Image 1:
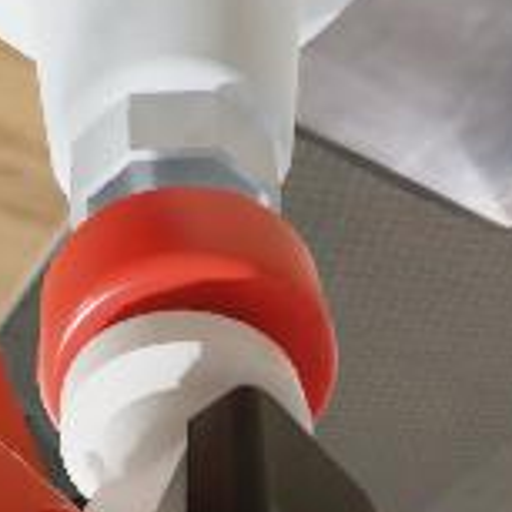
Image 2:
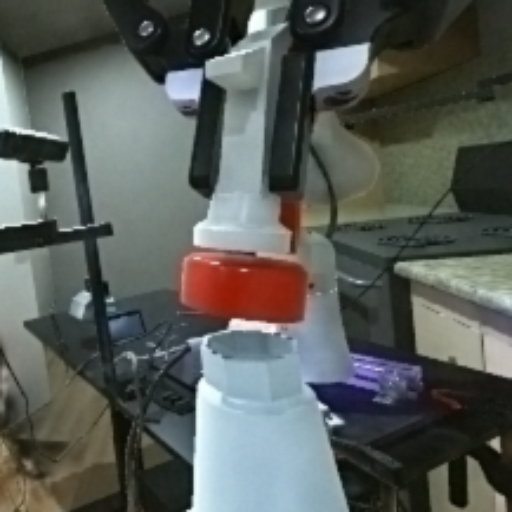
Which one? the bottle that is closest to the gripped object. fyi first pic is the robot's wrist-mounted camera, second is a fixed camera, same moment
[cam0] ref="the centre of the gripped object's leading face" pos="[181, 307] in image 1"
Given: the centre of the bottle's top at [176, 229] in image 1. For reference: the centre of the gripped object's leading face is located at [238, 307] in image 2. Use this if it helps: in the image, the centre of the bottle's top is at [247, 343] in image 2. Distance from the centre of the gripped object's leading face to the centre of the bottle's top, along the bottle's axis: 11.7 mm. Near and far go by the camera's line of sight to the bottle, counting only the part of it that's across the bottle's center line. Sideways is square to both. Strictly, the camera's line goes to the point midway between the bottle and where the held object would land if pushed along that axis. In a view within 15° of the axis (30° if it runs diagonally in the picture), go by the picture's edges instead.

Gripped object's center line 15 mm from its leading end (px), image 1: [190, 385]
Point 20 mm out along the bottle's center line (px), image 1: [182, 349]
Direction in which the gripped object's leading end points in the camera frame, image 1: [-0.07, -0.44, 0.90]
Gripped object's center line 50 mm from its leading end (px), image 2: [252, 141]
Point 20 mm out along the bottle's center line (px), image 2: [240, 279]
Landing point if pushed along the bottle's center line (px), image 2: [243, 345]
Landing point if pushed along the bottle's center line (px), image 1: [177, 240]

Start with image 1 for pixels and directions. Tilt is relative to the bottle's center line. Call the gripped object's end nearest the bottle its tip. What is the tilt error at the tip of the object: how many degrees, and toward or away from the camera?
11.4° away from the camera

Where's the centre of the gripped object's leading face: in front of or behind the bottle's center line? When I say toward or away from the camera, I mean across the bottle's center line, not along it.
Behind

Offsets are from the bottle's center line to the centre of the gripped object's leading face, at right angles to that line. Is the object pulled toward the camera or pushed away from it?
pushed
